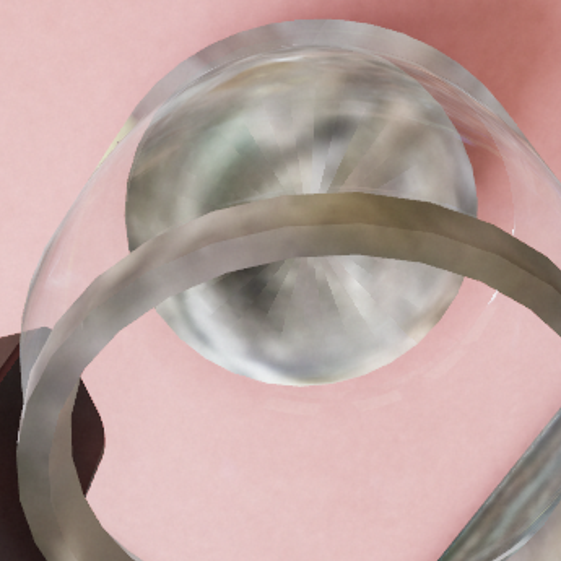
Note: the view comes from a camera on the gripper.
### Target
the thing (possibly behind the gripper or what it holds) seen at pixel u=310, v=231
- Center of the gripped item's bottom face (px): (324, 240)
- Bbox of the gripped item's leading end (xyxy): [116, 30, 522, 398]
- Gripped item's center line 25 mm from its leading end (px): (328, 313)
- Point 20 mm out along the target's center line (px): (317, 256)
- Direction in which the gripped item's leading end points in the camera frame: [-0.09, -0.52, 0.85]
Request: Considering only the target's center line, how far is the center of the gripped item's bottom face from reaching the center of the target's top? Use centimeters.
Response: Hard to tell from nearly end-on: roughly 0.60 to 2.20 cm. A look from the side would settle it.
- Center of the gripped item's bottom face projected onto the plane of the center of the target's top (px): (319, 226)
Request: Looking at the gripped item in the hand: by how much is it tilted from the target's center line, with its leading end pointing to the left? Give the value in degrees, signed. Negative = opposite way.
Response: -3
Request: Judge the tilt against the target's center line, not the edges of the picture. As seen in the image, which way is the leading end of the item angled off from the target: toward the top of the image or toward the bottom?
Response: top
